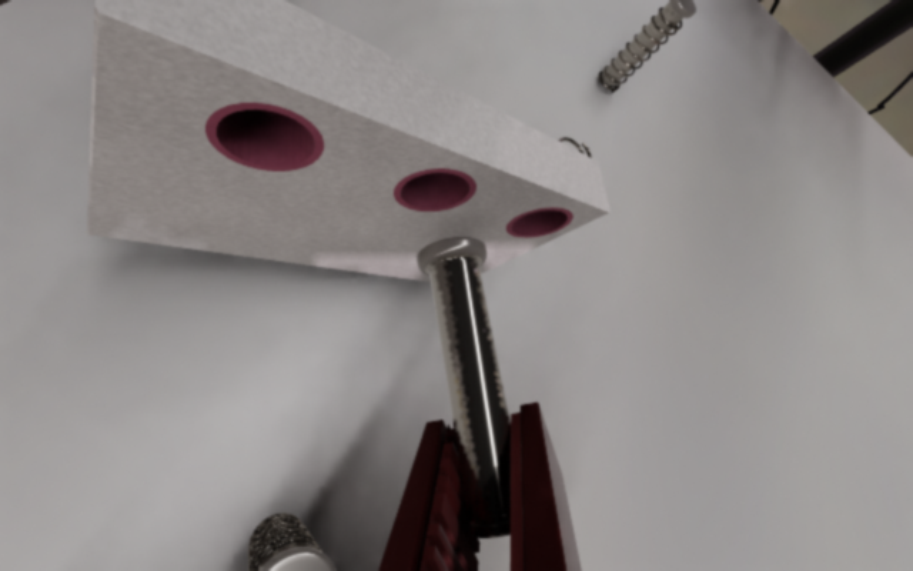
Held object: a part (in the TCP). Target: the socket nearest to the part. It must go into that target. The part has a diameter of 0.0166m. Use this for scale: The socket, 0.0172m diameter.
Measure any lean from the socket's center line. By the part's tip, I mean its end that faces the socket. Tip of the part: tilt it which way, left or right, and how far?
3° to the right
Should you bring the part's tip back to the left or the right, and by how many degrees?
The right, 3°
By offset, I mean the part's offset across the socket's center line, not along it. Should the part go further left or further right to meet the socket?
left
